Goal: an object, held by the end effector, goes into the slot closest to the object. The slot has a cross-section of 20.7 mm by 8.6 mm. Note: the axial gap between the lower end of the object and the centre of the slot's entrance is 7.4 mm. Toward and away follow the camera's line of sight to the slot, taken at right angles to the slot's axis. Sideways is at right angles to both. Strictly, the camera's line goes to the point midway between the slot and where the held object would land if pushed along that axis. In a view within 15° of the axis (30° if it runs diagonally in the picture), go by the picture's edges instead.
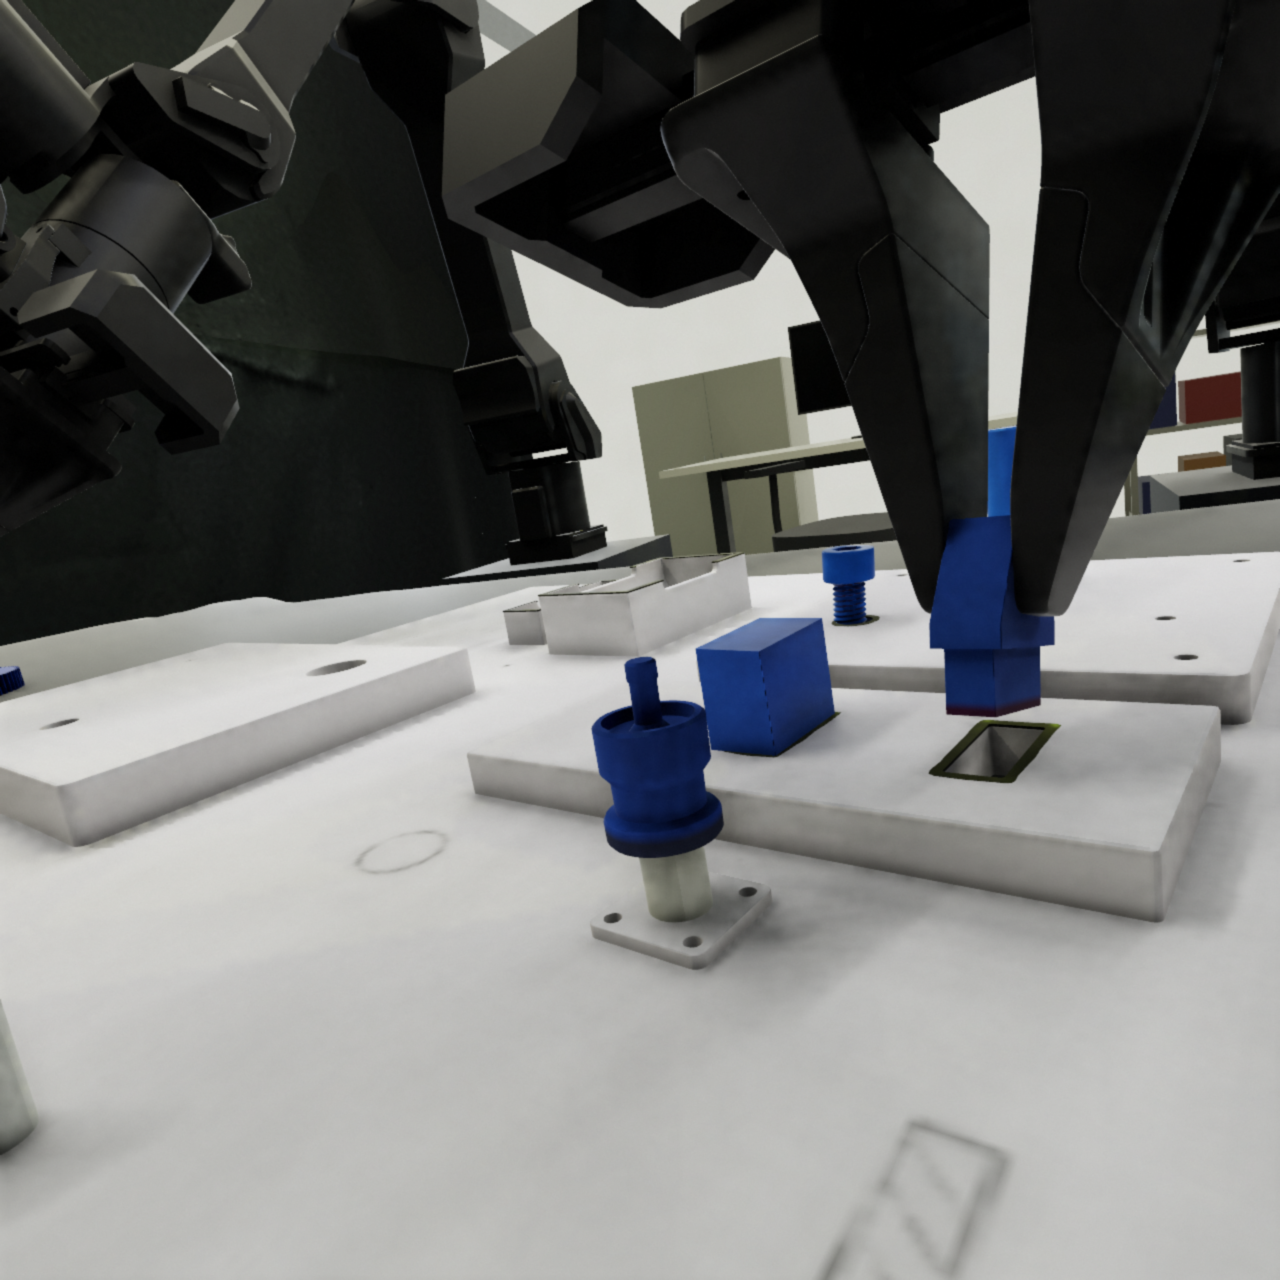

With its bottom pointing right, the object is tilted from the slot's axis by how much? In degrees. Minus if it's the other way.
-4
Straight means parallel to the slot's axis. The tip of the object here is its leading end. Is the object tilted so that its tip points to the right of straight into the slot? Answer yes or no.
no
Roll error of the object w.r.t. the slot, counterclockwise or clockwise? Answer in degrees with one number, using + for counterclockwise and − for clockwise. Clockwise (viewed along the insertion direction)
-1
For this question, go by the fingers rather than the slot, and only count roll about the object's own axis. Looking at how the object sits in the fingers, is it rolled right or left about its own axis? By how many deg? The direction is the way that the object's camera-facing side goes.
left, 1°
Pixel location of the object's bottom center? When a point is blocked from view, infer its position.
(994, 710)
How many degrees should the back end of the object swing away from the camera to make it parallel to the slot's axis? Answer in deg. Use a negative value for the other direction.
-12
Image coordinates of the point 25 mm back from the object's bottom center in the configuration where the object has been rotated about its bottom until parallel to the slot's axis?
(980, 531)
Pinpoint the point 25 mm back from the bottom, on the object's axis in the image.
(993, 529)
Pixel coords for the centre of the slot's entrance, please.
(995, 748)
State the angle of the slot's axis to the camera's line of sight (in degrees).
69°
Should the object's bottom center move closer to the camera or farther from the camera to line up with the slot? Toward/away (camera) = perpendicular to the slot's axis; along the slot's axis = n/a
farther
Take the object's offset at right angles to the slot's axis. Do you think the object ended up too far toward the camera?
Yes
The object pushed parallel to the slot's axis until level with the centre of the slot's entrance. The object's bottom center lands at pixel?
(998, 760)
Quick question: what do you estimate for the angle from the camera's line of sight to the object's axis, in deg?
84°
